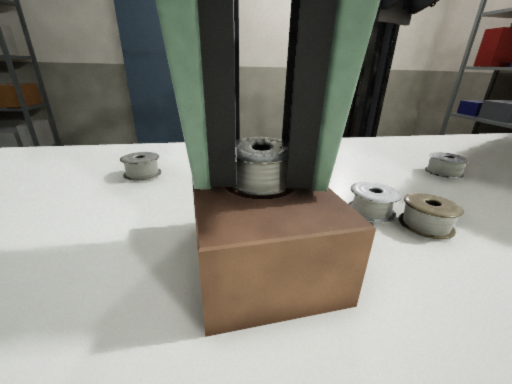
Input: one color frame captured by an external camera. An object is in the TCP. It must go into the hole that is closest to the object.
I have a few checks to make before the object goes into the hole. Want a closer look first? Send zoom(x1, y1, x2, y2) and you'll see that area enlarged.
zoom(180, 100, 320, 240)
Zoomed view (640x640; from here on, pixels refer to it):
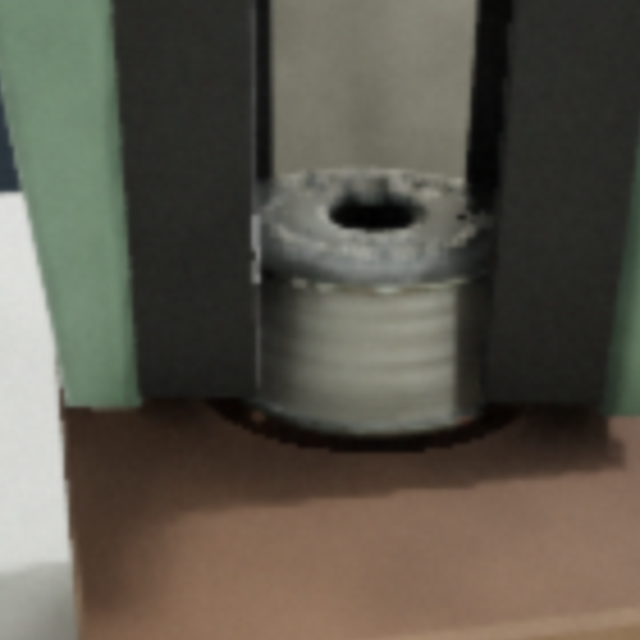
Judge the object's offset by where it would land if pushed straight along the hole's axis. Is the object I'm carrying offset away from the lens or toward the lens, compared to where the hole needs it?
It's offset toward the lens.
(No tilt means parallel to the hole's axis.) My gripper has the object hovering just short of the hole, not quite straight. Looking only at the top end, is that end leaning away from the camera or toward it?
Toward the camera.
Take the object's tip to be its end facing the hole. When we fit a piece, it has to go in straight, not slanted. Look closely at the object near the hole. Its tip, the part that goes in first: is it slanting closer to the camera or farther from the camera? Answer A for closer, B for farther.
B
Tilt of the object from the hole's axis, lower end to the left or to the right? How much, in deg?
0 deg
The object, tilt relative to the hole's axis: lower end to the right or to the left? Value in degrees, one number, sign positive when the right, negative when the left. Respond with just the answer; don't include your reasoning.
0
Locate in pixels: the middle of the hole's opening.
(366,377)
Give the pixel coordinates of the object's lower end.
(366,367)
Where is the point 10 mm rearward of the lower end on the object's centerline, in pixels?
(371,237)
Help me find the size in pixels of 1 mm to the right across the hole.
13.5
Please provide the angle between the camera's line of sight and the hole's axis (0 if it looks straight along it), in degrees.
67 deg
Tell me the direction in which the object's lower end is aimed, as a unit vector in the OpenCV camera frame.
[-0.02, 0.87, 0.50]
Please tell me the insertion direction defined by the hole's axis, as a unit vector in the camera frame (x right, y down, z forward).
[-0.02, 0.90, 0.43]
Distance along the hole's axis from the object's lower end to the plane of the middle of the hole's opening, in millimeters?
1.4 mm
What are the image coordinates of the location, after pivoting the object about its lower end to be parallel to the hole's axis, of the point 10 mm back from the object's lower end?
(371,233)
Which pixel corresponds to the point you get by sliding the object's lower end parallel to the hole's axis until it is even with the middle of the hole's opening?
(366,385)
